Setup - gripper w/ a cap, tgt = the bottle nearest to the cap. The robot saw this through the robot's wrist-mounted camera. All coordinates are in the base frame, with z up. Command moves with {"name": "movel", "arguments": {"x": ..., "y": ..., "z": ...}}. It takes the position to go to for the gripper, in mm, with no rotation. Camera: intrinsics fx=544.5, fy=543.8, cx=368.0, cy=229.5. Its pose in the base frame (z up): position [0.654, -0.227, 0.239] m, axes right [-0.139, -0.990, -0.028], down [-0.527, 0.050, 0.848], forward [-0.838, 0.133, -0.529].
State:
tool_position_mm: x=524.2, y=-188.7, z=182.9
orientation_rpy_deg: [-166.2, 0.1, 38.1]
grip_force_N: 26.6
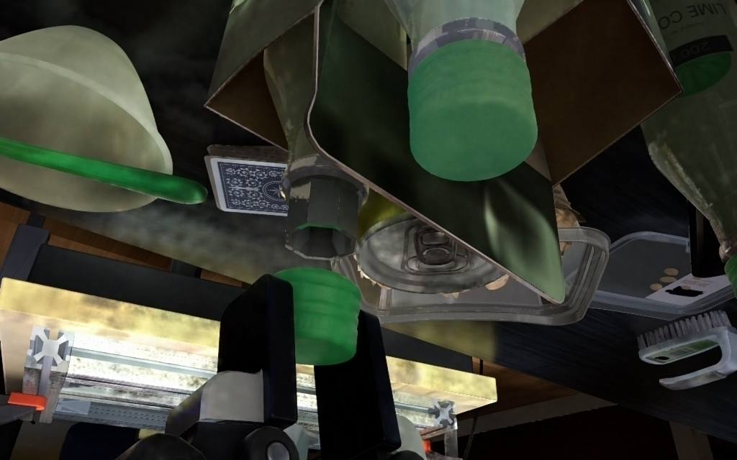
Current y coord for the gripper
-188.7

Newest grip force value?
26.6 N

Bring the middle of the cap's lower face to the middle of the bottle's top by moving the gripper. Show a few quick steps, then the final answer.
Now at x=524.2, y=-188.7, z=182.9
Move by x=2.1, y=-1.4, z=-12.1
x: 524.2 + 2.1 = 526.3
y: -188.7 - 1.4 = -190.1
z: 182.9 - 12.1 = 170.8
Answer: {"name": "movel", "arguments": {"x": 526.3, "y": -190.1, "z": 170.8}}
